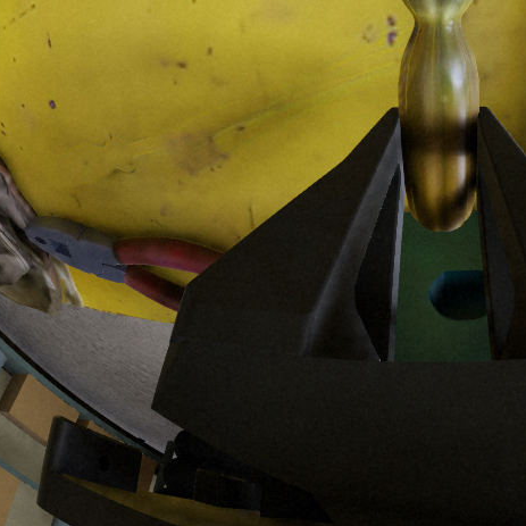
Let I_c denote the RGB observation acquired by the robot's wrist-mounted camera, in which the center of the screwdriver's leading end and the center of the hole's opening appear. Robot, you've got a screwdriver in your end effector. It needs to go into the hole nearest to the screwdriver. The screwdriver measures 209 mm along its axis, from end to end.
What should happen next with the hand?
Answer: Tilt the screwdriver's tail end 4.0° nearer to the camera, pivoting on its leading end. Move the screwdriver 6 mm to the right and 3 mm nearer to the camera. Then push it straight in.
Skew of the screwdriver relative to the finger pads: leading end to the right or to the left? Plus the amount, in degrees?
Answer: 1.0° right
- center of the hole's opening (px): [463, 292]
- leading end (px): [442, 221]
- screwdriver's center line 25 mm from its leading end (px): [438, 143]
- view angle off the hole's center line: 39.7°
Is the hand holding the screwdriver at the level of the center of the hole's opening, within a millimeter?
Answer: no
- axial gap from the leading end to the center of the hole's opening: 29 mm
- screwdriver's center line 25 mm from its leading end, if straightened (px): [437, 146]
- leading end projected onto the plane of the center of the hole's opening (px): [446, 286]
